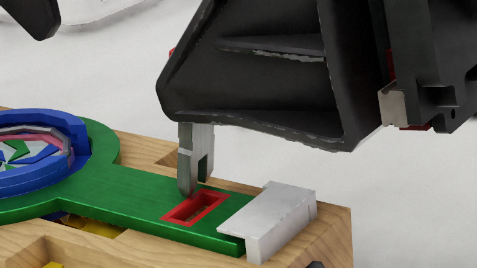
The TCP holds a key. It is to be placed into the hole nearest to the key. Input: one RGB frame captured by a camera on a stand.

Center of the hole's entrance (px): (195, 206)
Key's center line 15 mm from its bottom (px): (196, 148)
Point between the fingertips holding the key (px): (187, 54)
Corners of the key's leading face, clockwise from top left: (179, 196), (201, 177), (210, 180), (188, 199)
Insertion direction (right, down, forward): [0.09, 0.91, 0.41]
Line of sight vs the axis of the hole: 62°
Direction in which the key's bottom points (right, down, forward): [-0.05, 0.88, 0.48]

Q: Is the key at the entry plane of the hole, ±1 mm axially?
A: Yes
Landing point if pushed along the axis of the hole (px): (195, 190)
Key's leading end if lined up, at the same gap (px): (195, 205)

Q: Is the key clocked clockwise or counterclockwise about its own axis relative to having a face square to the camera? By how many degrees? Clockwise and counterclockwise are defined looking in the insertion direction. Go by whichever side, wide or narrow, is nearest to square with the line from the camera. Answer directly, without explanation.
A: Clockwise, 28°

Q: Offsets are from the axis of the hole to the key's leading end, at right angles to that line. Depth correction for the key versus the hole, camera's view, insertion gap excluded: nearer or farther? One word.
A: nearer

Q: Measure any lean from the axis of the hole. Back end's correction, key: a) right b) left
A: b

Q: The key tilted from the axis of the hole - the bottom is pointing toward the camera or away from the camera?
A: Away

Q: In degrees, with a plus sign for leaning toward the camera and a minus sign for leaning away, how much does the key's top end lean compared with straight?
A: +5°

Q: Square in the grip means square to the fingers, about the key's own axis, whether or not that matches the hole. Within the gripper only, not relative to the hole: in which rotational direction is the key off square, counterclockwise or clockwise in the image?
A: Counterclockwise

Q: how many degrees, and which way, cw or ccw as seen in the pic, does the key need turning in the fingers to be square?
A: 7° cw
